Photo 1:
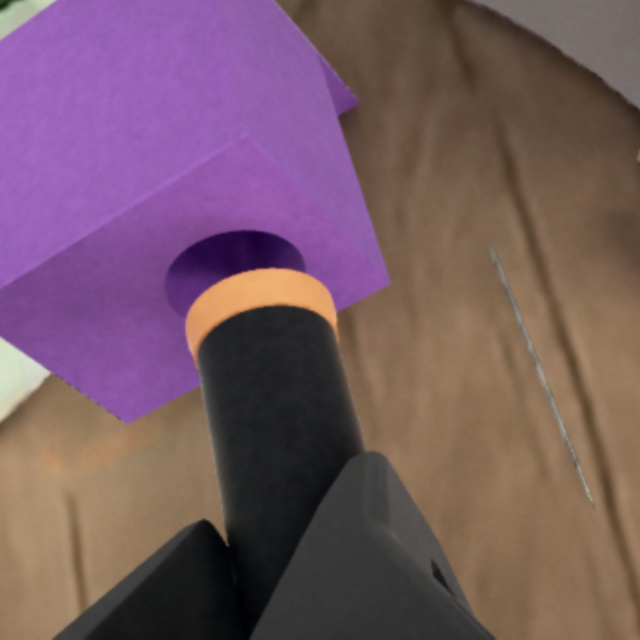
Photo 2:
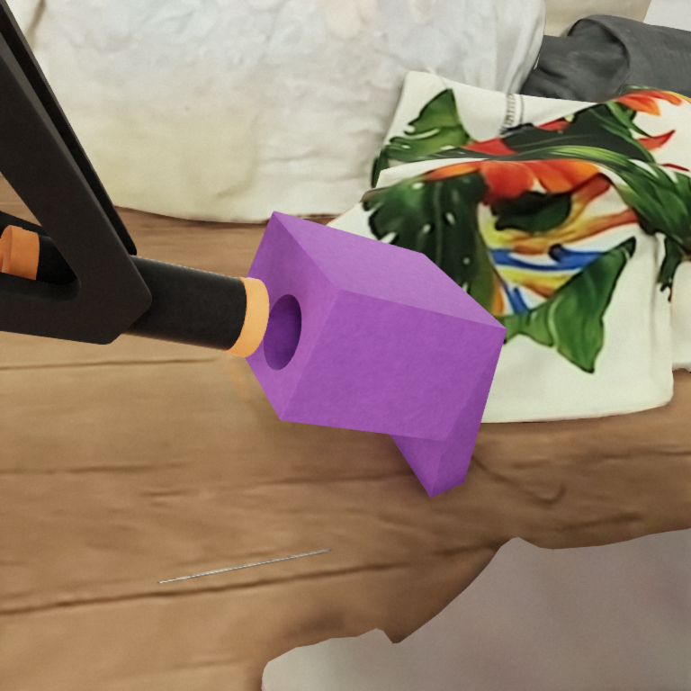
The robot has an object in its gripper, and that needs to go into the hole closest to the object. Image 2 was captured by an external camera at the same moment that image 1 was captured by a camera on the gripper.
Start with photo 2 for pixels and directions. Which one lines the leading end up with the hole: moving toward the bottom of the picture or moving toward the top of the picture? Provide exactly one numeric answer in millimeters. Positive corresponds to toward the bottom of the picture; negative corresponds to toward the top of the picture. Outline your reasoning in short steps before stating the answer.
Leading end at (251, 318), hole at (281, 332)
Gap along the axis ≈ 11.7 mm
Pushed straight in, it lands at (293, 326)
Its miss has a component of 7.5 px toward the top of the picture
Scale that way ≈ 3.97 px/mm
Offset = 7.5 / 3.97 = 1.9 mm
Answer: 1.9
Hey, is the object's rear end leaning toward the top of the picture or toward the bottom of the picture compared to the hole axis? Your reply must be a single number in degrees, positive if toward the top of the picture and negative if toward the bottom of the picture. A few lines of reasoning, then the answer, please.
Leading end at (251, 318)
50 mm back along its center line: (34, 277)
If it were straight, that would be at (35, 274)
The difference has a component of 2.8 px toward the bottom of the picture
At about 4.84 px/mm, that's 2.8 / 4.84 = 0.6 mm
Its rear end leans asin(0.6 / 50) = 1° that way, so its leading end points toward the top of the picture
Answer: -1
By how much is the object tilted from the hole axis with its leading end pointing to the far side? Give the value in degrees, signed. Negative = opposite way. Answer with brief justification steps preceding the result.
Leading end at (251, 318)
50 mm back along its center line: (34, 277)
If it were straight, that would be at (35, 274)
The difference has a component of 0.4 px to the far side
At about 0.93 px/mm, that's 0.4 / 0.93 = 0.4 mm
Its rear end leans asin(0.4 / 50) = 0° that way
Answer: 0
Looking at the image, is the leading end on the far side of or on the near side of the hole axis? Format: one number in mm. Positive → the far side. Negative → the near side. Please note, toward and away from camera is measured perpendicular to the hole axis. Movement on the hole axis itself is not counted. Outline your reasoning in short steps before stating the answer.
Photo 2: leading end at (251, 318), hole at (281, 332)
Photo 1: leading end at (258, 315), hole at (234, 280)
Let g be the gap along the axis, d the offset away from photo 2's camera, and s the offset downward in photo 2
s ≈ -1.9 mm
In photo 2 it looks 7.7 mm out along the axis: 0.89 g + 0.46 d = 7.7
In photo 1 it looks 2.1 mm across the axis (right is positive): -0.63 d + 0.78 s = 2.1
Solving: g = 11.6 mm, d = -5.7 mm
Answer: -5.7
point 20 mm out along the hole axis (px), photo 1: (258, 396)
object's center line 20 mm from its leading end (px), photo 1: (287, 446)
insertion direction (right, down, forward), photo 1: [-0.11, -0.73, 0.68]
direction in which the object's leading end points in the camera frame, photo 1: [-0.12, -0.73, 0.67]
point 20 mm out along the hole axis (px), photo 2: (209, 318)
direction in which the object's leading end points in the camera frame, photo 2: [0.84, 0.15, 0.53]
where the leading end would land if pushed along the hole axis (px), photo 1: (244, 250)
